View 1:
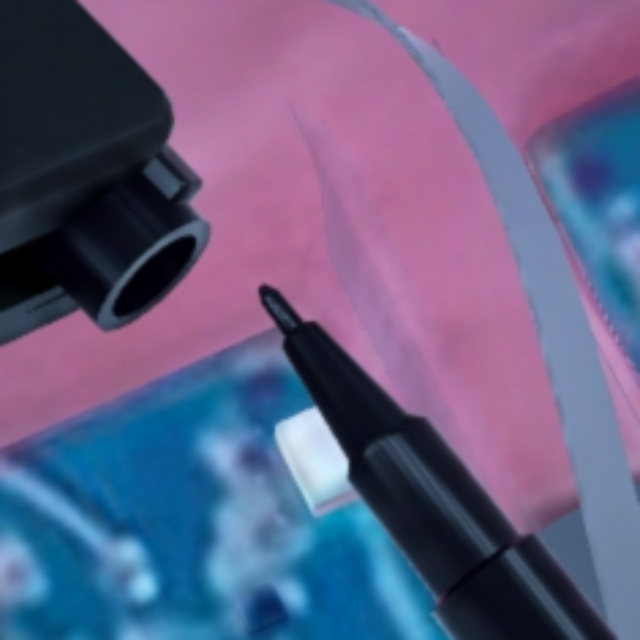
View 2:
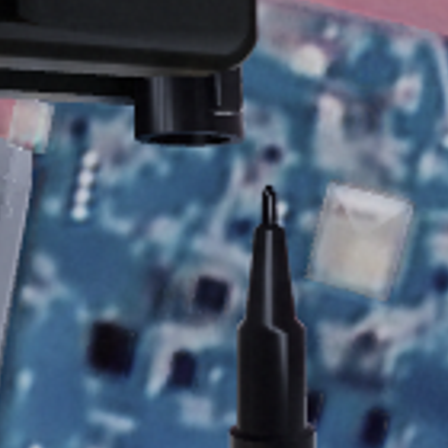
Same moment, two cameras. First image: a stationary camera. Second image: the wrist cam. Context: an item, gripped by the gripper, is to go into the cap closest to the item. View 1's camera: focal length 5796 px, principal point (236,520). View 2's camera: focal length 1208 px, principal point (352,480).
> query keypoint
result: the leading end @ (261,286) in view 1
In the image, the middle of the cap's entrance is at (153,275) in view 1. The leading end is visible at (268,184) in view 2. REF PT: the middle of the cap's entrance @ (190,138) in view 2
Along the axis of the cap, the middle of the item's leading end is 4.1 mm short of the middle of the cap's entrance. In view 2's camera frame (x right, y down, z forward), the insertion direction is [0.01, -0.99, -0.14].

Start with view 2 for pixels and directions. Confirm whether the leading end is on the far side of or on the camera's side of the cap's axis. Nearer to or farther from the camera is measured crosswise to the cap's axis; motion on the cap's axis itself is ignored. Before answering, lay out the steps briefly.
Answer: View 2: leading end at (268,184), cap at (190,138)
View 1: leading end at (261,286), cap at (153,275)
Let g be the gap along the axis, d the offset away from view 2's camera, and s the offset to the right in view 2
s ≈ 8.0 mm
In view 2 it looks 4.4 mm out along the axis: 0.99 g + 0.14 d = 4.4
In view 1 it looks 5.2 mm across the axis (right is positive): -0.57 d + 0.82 s = 5.2
Solving: g = 4.1 mm, d = 2.4 mm
=> far side
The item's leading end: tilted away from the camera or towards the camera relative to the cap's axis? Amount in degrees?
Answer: towards, 12°
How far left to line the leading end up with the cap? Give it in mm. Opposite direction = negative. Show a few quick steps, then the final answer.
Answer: Leading end at (268,184), cap at (190,138)
Gap along the axis ≈ 4.1 mm
Pushed straight in, it lands at (268,143)
Its miss has a component of 78.8 px right
Scale that way ≈ 9.89 px/mm
Offset = 78.8 / 9.89 = 8.0 mm
=> +8.0
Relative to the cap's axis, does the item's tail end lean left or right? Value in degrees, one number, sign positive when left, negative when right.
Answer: -1
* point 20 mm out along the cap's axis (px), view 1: (337,470)
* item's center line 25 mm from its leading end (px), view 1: (471,557)
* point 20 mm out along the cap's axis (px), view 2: (191,339)
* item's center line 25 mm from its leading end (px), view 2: (271,416)
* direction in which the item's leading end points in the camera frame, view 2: [0.01, -0.94, -0.33]
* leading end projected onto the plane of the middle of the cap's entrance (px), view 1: (224,247)
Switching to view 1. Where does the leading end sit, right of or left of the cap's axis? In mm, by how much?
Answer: right, 5.1 mm
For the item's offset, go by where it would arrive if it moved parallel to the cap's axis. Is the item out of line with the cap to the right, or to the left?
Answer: right
